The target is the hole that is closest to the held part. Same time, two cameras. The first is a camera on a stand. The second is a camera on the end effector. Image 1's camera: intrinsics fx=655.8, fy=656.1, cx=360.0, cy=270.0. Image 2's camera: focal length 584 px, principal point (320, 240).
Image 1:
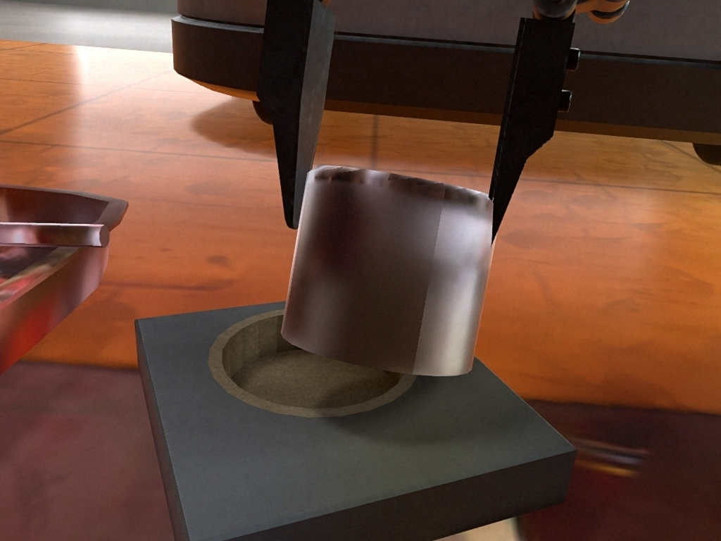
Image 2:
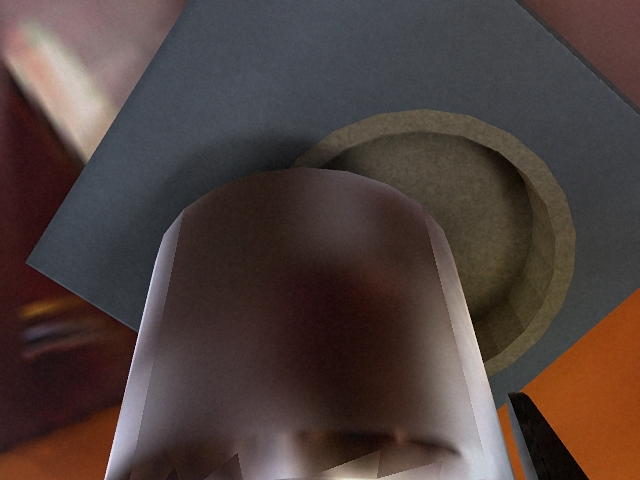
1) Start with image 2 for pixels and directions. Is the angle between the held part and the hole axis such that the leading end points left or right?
left
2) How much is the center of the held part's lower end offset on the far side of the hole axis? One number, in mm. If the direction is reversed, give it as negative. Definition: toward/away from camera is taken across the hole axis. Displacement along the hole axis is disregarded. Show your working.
Image 2: leading end at (305, 285), hole at (412, 268)
Image 1: leading end at (375, 348), hole at (314, 354)
Let g be the gap along the axis, d the offset away from image 2's camera, and s the offset to the right in image 2
s ≈ -20.0 mm
In image 2 it looks -1.4 mm out along the axis: 0.46 g + 0.87 d + 0.17 s = -1.4
In image 1 it looks 2.2 mm out along the axis: 0.86 g + 0.45 d + 0.23 s = 2.2
Solving: g = 9.3 mm, d = -2.6 mm
Answer: -2.6
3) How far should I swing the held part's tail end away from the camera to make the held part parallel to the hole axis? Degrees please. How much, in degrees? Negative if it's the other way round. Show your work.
Leading end at (305, 285)
30 mm back along its center line: (308, 442)
If it were straight, that would be at (293, 393)
The difference has a component of 59.3 px away from the camera
At about 5.76 px/mm, that's 59.3 / 5.76 = 10.3 mm
Its tail end leans asin(10.3 / 30) = 20° that way, so its leading end points toward the camera
Answer: -20
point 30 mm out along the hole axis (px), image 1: (318, 260)
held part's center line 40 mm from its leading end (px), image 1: (401, 205)
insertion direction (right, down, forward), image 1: [-0.06, 0.92, 0.39]
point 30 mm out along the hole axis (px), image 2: (435, 360)
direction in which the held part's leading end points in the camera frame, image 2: [-0.03, -0.69, 0.72]
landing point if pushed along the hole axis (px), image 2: (308, 263)
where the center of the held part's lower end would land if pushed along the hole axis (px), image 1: (373, 377)
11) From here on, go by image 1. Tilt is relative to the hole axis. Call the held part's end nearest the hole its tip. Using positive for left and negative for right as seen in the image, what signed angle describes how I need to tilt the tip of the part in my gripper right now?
-6°
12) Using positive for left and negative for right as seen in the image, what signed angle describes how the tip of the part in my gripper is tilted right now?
6°
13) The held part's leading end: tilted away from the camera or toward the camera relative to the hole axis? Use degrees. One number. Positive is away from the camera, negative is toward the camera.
-19
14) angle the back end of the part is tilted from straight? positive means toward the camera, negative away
-19°
